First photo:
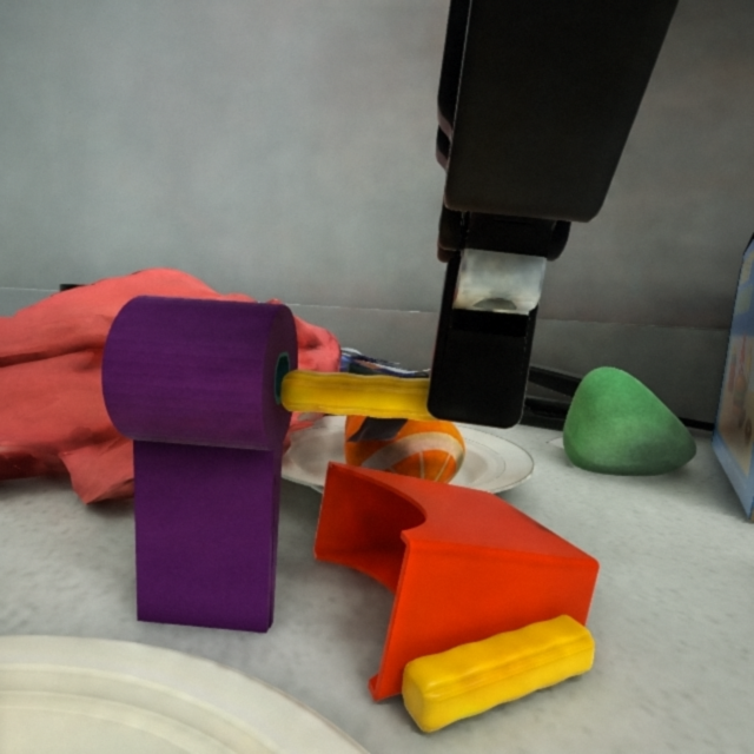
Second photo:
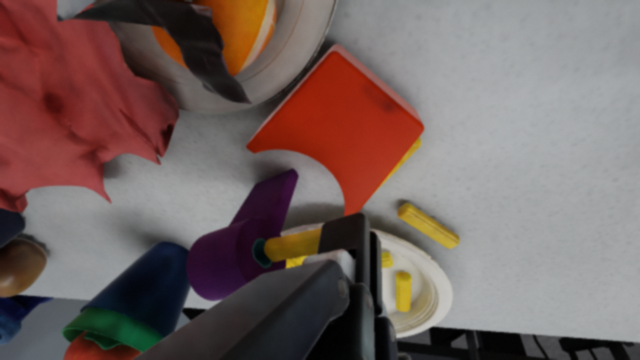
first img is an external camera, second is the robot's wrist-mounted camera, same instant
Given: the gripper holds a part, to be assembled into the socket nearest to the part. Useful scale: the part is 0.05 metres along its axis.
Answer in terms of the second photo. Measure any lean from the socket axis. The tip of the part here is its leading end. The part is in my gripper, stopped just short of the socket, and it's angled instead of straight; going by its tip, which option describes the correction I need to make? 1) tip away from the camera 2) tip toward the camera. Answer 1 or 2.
1
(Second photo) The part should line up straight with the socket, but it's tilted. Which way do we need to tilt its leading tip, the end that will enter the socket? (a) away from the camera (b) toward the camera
a
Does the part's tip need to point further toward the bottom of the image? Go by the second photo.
Yes
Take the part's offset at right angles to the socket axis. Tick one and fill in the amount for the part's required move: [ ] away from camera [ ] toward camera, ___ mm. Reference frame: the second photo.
Toward camera, 4 mm
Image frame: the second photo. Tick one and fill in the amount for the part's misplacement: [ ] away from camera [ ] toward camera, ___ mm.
Away from camera, 4 mm
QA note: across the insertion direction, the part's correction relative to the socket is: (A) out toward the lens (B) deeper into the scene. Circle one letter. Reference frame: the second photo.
A
